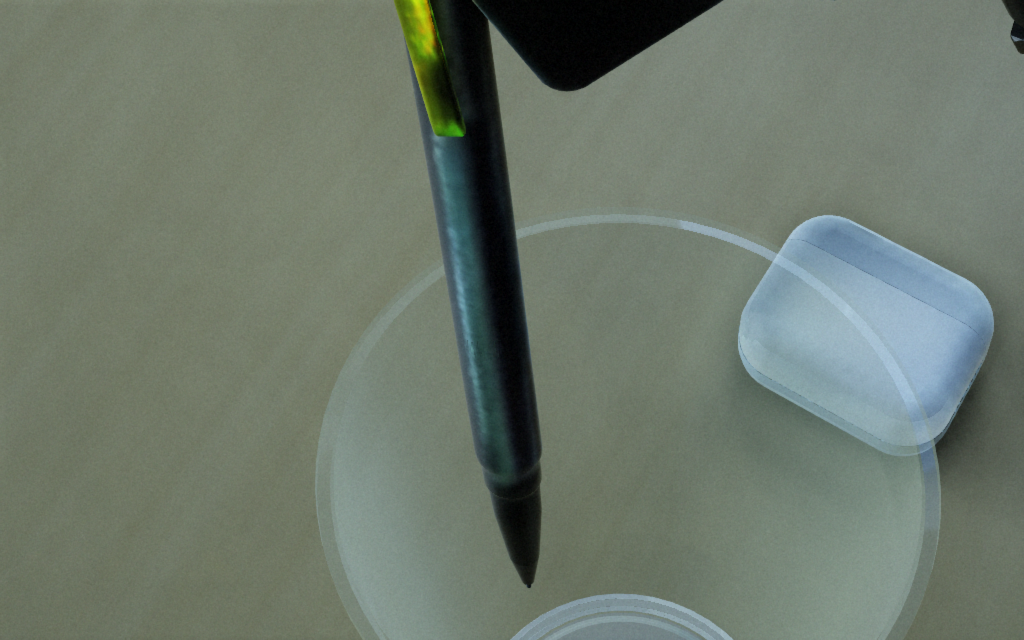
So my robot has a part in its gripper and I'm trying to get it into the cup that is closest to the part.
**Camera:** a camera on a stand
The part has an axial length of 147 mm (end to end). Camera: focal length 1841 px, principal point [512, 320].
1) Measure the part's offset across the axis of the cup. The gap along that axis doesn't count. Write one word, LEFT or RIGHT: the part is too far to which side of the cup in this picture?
LEFT
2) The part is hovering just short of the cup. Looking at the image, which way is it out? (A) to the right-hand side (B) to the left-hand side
B
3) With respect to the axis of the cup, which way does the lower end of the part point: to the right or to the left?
right
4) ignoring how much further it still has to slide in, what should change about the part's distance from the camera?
make it farther
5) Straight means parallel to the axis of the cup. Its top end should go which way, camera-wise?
Toward the camera.
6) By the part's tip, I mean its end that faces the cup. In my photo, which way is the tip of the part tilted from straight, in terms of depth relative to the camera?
Toward the camera
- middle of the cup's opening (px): [625, 465]
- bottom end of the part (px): [529, 586]
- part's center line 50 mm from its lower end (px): [490, 353]
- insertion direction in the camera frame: [0.03, 0.55, 0.84]
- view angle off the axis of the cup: 28.8 deg
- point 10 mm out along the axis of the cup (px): [626, 431]
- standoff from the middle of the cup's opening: 2 mm
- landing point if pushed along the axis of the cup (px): [529, 593]
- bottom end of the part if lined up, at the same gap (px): [625, 457]
